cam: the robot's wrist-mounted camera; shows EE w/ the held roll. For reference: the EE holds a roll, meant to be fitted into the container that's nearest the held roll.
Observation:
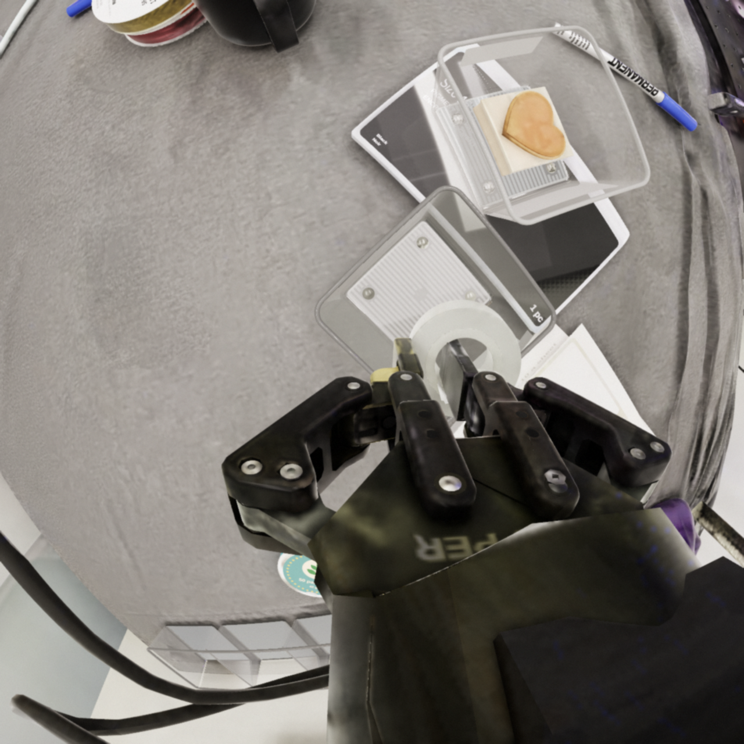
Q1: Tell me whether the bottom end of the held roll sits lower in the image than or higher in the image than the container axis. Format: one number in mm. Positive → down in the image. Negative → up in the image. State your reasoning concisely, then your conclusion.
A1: Leading end at [460, 352], container at [444, 314]
Gap along the axis ≈ 10.5 mm
Pushed straight in, it lands at [455, 346]
Its miss has a component of 31.8 px down in the image
Scale that way ≈ 1.87 px/mm
Offset = 31.8 / 1.87 = 17.0 mm
=> 17.0
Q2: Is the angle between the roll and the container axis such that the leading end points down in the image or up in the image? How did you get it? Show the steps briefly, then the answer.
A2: Leading end at [460, 352]
10 mm back along its center line: [462, 359]
If it were straight, that would be at [466, 358]
The difference has a component of 1.1 px down in the image
At about 2.01 px/mm, that's 1.1 / 2.01 = 0.5 mm
Its back end leans asin(0.5 / 10) = 3° that way, so its leading end points up in the image
=> Up
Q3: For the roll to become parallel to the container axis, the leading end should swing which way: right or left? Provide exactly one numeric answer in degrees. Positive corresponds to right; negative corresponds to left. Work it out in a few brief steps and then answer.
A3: Leading end at [460, 352]
10 mm back along its center line: [462, 359]
If it were straight, that would be at [466, 358]
The difference has a component of 3.3 px left
At about 2.0 px/mm, that's 3.3 / 2.0 = 1.6 mm
Its back end leans asin(1.6 / 10) = 9° that way, so its leading end points right
=> -9
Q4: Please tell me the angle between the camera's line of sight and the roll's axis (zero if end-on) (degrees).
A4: 20
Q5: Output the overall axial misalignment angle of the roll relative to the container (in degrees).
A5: 10
